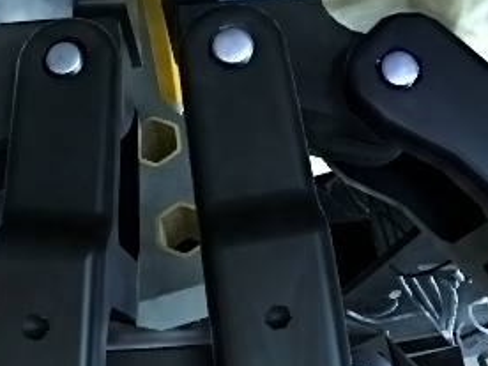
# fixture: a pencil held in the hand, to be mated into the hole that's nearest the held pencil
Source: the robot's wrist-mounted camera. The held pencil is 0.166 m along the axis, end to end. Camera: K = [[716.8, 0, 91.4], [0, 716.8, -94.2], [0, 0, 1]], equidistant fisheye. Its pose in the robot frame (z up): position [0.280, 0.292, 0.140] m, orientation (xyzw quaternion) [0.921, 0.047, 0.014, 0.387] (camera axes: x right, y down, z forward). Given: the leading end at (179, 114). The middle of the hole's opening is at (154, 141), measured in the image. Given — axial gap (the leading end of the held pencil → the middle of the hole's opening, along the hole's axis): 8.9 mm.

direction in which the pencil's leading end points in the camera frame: [0.16, 0.66, 0.73]
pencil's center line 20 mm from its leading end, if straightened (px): (171, 74)
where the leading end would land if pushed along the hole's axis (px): (181, 129)

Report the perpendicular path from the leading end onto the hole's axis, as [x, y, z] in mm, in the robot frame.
[-7.0, -2.0, 2.7]

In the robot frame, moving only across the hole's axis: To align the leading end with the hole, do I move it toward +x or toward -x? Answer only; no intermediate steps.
-x

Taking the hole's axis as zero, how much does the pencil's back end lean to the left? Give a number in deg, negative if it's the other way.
-1

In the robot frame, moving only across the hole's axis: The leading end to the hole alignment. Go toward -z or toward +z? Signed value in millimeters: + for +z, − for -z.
2.7

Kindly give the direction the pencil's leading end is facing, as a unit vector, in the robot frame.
[0.26, -0.97, -0.04]

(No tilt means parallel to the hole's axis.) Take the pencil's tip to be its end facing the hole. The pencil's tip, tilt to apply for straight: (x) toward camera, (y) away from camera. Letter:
x
